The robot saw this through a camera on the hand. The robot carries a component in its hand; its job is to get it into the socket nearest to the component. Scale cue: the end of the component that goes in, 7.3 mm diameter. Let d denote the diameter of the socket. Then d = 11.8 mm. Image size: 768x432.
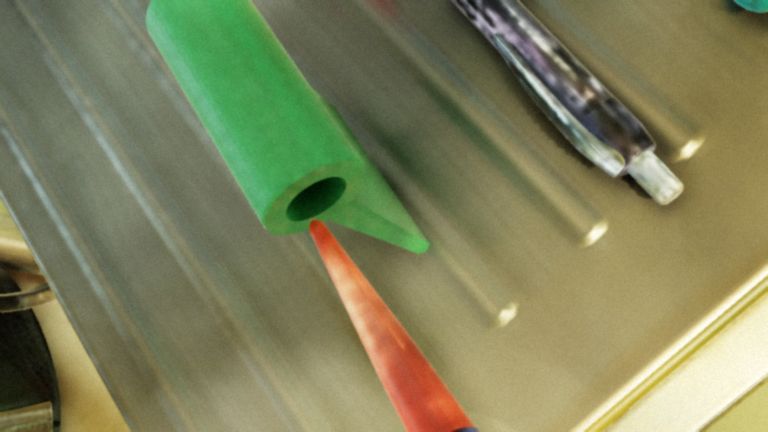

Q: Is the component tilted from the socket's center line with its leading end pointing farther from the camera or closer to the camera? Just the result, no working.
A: Farther

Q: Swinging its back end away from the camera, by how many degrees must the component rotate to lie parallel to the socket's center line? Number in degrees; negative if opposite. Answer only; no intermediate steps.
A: 22

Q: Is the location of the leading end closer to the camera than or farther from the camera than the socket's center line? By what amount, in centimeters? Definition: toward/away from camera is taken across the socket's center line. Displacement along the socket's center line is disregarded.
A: 0.17 cm farther

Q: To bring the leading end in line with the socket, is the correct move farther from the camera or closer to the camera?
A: Closer
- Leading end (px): (310, 217)
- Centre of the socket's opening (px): (316, 199)
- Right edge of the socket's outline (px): (345, 181)
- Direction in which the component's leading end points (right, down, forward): [-0.44, -0.59, 0.68]
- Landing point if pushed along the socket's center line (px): (306, 210)
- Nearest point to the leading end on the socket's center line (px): (320, 205)
